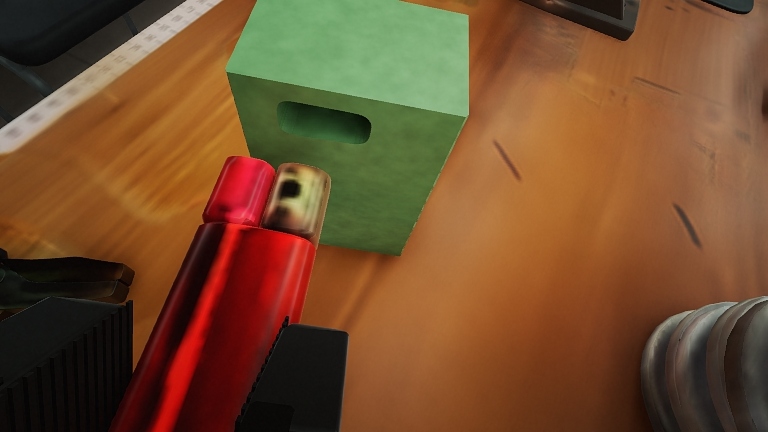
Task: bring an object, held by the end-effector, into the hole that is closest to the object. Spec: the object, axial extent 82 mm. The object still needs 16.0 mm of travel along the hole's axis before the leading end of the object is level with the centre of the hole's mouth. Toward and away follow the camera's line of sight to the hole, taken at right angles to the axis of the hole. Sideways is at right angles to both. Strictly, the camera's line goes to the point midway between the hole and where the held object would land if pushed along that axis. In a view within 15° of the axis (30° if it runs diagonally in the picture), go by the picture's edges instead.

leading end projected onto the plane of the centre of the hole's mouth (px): [298, 115]

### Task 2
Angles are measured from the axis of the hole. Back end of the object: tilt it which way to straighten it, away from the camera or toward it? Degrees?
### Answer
Away from the camera, 6°

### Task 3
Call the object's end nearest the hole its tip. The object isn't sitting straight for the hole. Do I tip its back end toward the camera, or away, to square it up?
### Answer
Away
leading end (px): [281, 172]

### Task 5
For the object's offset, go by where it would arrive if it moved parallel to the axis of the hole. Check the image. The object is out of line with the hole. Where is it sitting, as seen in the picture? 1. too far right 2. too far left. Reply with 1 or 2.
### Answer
2
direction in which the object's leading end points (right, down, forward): [0.09, -0.82, 0.57]
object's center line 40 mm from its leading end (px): [212, 378]
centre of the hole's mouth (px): [324, 124]

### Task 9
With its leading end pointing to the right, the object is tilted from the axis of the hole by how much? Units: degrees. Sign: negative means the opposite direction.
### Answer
1

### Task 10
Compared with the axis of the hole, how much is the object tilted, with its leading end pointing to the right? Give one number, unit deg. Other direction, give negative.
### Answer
1

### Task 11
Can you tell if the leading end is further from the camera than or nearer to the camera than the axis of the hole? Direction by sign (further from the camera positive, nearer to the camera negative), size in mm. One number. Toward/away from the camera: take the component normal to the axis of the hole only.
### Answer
-0.3
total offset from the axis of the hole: 6.0 mm
